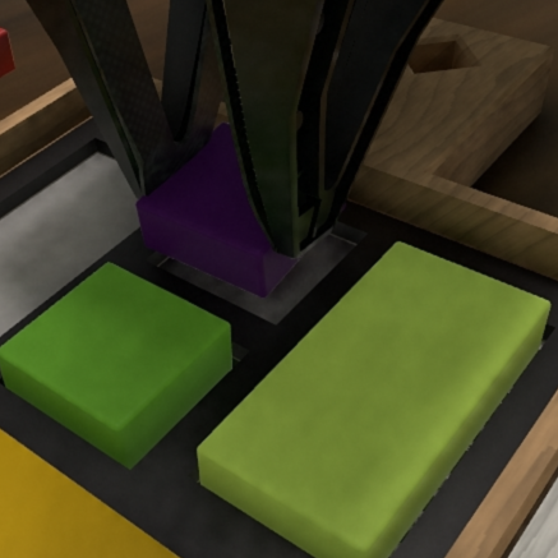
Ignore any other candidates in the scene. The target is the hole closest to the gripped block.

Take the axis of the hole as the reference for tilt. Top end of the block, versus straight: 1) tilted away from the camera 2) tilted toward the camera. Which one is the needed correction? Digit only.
1

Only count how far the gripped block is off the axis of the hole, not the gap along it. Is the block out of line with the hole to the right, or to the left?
left

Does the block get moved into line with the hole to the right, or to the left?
right

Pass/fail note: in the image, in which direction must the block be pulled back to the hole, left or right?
Right

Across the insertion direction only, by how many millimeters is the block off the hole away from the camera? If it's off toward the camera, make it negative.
+2.1 mm

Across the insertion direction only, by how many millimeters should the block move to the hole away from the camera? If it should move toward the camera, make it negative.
-2.1 mm

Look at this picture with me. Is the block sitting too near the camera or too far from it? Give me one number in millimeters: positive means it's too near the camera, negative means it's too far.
-2.1 mm

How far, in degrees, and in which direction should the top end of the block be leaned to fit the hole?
4° to the right
